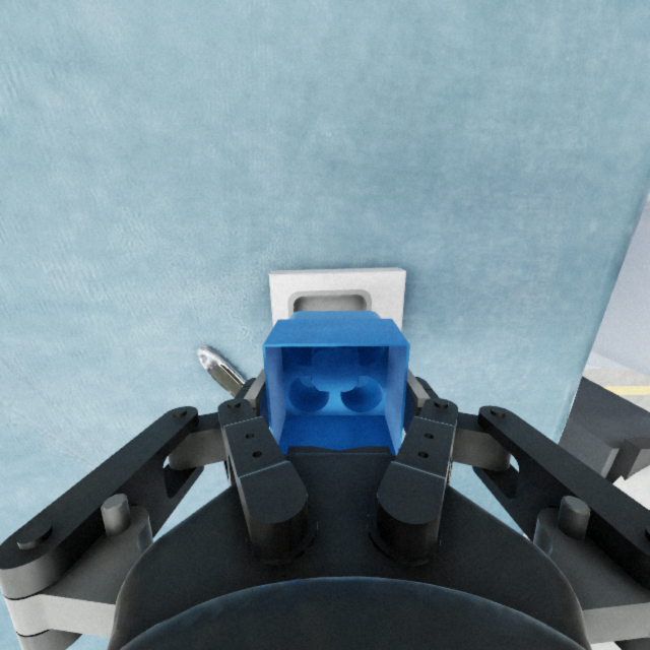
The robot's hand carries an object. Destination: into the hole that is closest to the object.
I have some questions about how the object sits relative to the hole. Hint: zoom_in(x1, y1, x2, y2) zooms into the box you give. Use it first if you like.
zoom_in(220, 220, 410, 410)
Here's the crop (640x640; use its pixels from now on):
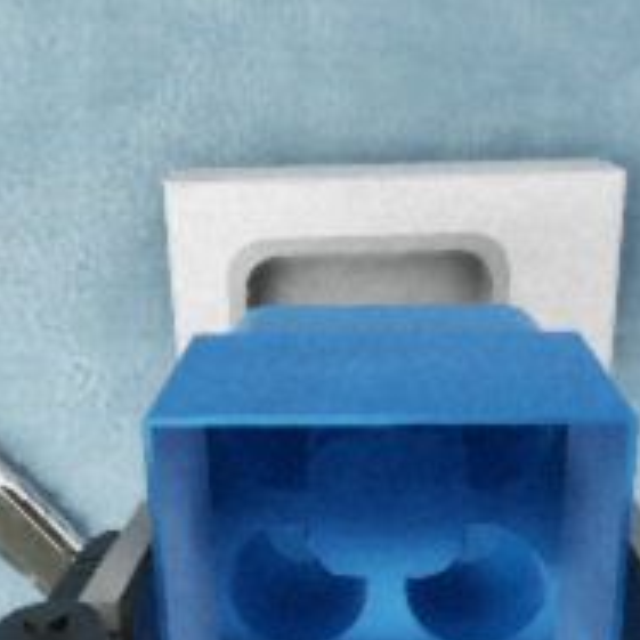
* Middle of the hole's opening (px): (370,370)
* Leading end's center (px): (385,452)
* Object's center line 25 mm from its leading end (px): (386,514)
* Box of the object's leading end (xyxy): [222, 302, 547, 586]
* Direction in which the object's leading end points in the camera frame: [0.02, -0.32, 0.95]
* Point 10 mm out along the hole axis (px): (374,384)
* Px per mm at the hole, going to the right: 4.0
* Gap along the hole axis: 59 mm
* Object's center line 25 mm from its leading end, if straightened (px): (401,516)
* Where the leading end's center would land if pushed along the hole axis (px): (358,351)
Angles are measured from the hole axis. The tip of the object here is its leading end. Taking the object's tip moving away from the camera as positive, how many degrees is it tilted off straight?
2°
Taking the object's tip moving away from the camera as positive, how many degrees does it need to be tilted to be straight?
-2°
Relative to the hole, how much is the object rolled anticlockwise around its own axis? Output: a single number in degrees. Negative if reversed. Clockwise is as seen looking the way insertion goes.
0
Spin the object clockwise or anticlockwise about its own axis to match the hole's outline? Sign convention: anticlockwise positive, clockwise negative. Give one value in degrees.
0
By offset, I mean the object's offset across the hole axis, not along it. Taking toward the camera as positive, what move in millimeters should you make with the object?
-6 mm
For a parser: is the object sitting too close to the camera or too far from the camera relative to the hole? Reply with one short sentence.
It is too close to the camera.
